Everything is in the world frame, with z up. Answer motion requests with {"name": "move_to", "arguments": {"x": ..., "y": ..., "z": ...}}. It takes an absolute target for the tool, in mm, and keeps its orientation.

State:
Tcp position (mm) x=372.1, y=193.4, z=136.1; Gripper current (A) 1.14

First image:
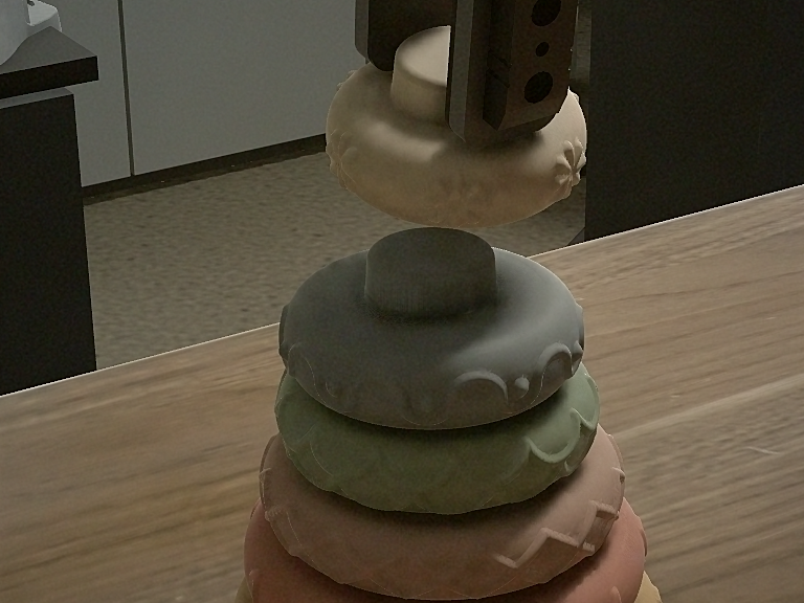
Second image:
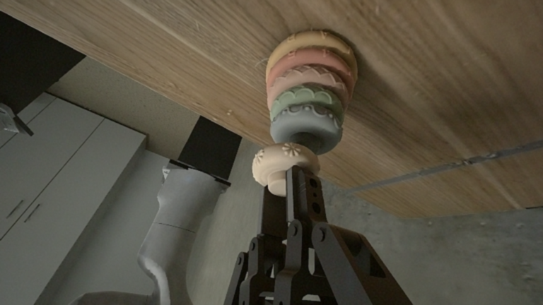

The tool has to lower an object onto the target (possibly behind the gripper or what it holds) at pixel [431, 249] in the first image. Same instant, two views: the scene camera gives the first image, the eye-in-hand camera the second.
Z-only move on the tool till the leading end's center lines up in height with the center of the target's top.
{"name": "move_to", "arguments": {"x": 372.1, "y": 193.4, "z": 124.0}}

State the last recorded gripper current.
1.14 A
